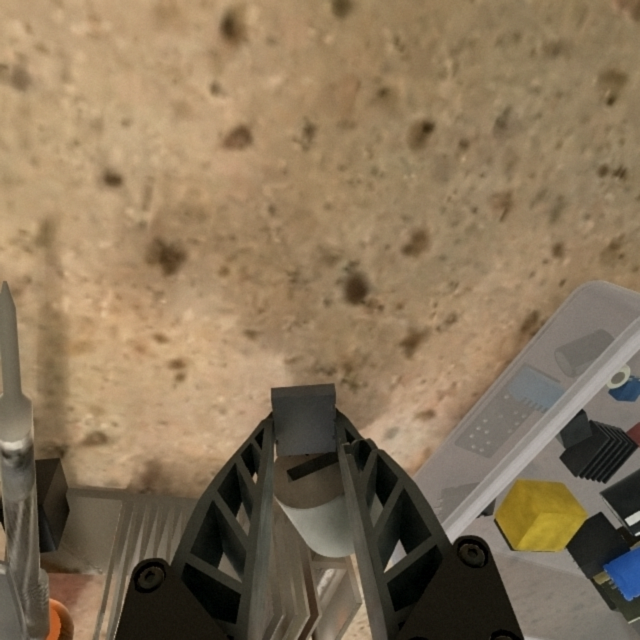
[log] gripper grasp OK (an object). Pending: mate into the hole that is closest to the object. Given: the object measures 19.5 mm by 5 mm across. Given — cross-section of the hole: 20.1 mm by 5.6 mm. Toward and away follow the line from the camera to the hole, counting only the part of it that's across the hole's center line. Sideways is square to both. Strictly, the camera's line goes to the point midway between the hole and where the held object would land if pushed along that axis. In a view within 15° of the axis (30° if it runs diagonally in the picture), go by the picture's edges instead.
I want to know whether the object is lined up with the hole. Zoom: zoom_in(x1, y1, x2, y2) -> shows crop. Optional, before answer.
zoom_in(200, 360, 380, 540)
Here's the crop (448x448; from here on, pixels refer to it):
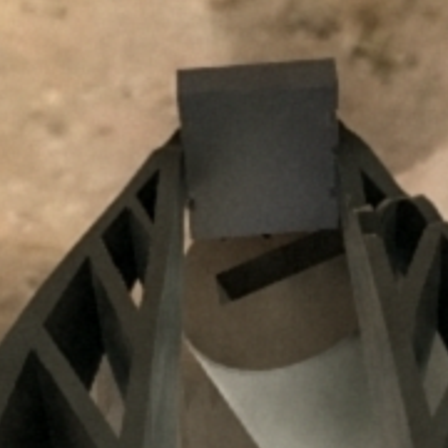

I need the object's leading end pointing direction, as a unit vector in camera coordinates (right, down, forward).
[0.02, 0.84, 0.54]

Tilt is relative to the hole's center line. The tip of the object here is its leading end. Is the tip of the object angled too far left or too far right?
Too far left

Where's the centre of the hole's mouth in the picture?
(285, 261)

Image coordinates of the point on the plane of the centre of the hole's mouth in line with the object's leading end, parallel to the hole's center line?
(272, 251)

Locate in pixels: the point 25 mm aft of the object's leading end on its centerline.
(256, 96)

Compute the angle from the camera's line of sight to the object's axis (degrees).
42 degrees

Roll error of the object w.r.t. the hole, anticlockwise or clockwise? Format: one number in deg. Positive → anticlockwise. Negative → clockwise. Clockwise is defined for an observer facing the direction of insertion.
-6

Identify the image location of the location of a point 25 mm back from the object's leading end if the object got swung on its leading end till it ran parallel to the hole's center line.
(188, 108)
